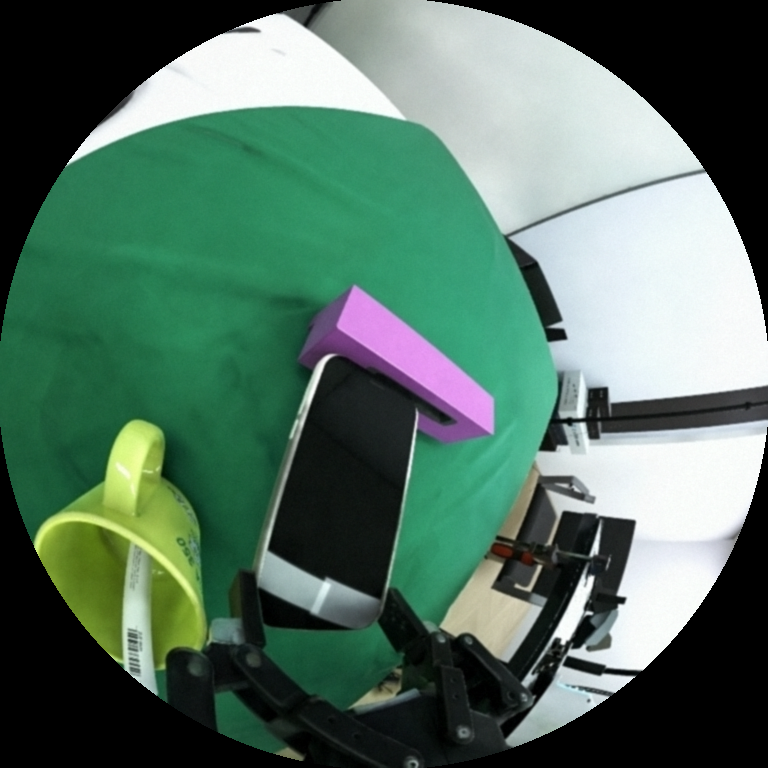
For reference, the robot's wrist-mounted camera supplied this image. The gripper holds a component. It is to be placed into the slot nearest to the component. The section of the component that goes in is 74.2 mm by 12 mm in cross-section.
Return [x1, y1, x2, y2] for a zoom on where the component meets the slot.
[80, 300, 530, 750]
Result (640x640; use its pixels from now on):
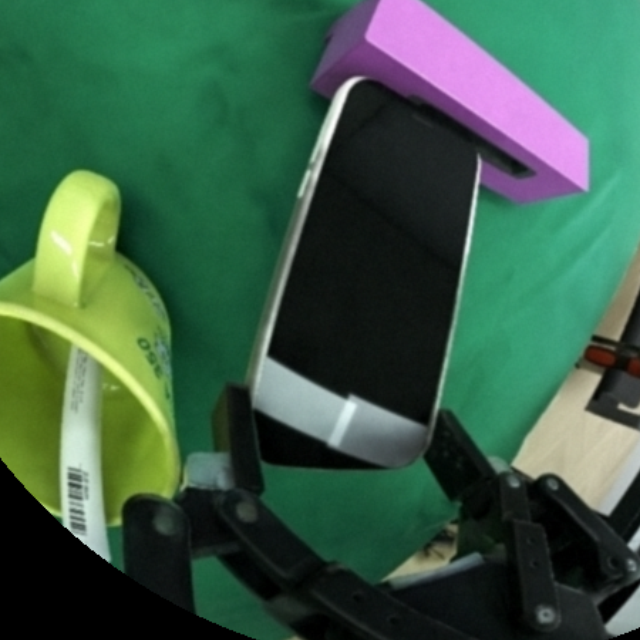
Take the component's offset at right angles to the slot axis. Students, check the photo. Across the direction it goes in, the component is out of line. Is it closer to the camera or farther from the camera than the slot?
Closer
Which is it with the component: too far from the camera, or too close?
Too close to the camera, 24.5 mm.
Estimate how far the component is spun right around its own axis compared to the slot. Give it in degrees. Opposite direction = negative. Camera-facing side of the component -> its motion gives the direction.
-1.3
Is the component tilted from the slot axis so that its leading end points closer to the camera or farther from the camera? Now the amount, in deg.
0.4° farther
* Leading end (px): (418, 111)
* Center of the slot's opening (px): (474, 143)
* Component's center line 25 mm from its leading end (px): (405, 161)
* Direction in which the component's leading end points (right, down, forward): [0.19, -0.84, 0.52]
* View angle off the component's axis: 58.3°
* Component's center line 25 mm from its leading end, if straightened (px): (405, 162)
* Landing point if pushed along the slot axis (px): (419, 106)
